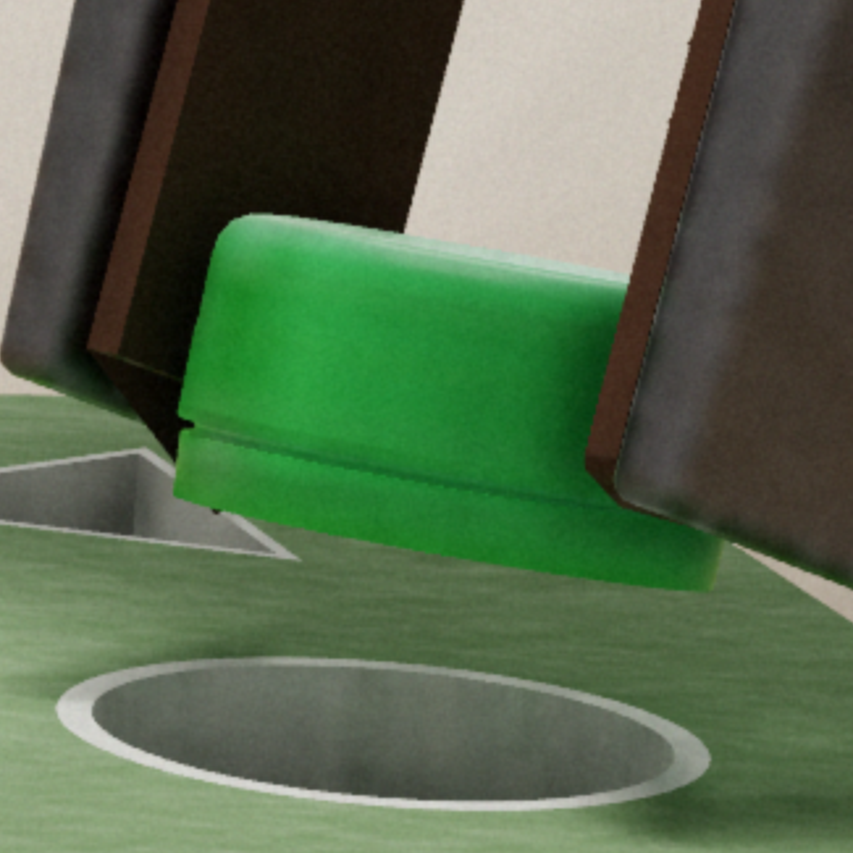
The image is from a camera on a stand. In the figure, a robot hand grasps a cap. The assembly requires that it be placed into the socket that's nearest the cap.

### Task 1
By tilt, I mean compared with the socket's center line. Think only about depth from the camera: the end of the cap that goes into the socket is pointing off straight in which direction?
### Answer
Toward the camera

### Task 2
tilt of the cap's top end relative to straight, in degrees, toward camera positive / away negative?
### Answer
-9.1°

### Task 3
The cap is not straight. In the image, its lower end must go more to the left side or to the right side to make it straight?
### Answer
right

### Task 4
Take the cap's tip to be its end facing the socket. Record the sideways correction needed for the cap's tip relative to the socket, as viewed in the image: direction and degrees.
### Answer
Right, 5.4°

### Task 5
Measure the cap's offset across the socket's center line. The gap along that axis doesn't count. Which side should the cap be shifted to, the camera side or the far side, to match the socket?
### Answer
The camera side, 3.2 mm.

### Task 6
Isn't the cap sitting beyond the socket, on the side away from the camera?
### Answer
Yes

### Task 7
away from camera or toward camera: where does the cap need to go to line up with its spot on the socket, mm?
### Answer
toward camera, 3.2 mm

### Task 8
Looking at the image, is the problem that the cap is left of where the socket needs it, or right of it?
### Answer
It's right of it.

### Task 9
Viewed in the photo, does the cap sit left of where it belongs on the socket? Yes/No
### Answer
No

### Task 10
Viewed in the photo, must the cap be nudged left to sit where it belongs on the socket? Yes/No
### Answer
Yes
